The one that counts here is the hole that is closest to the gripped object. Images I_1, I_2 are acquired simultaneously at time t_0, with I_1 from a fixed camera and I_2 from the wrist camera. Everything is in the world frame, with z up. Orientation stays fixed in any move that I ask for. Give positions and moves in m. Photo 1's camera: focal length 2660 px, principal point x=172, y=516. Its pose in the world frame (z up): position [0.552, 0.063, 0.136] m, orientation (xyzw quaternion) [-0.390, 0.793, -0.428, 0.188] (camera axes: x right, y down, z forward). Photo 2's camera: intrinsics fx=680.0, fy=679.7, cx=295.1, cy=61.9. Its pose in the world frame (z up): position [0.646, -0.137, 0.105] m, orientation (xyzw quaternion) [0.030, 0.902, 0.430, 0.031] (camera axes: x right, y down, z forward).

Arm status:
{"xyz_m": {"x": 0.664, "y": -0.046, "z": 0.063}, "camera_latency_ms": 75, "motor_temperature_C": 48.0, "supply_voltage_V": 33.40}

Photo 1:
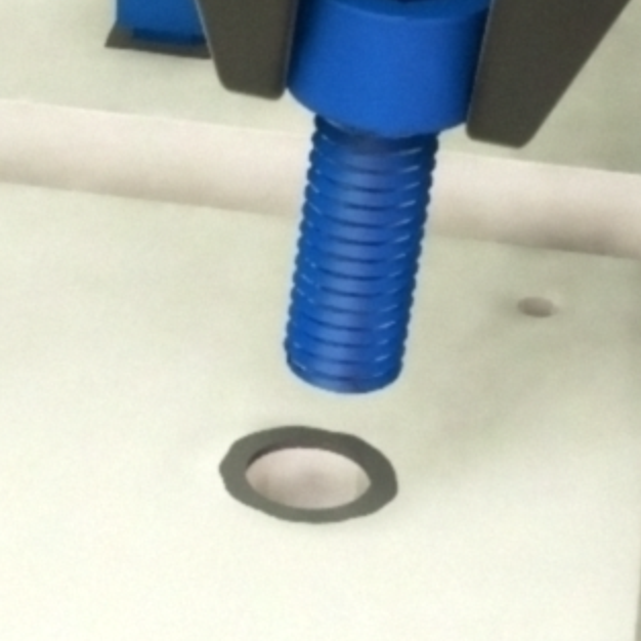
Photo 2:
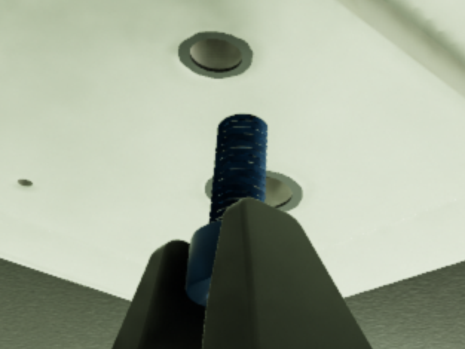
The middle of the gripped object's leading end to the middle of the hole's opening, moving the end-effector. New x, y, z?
{"x": 0.669, "y": -0.049, "z": 0.050}
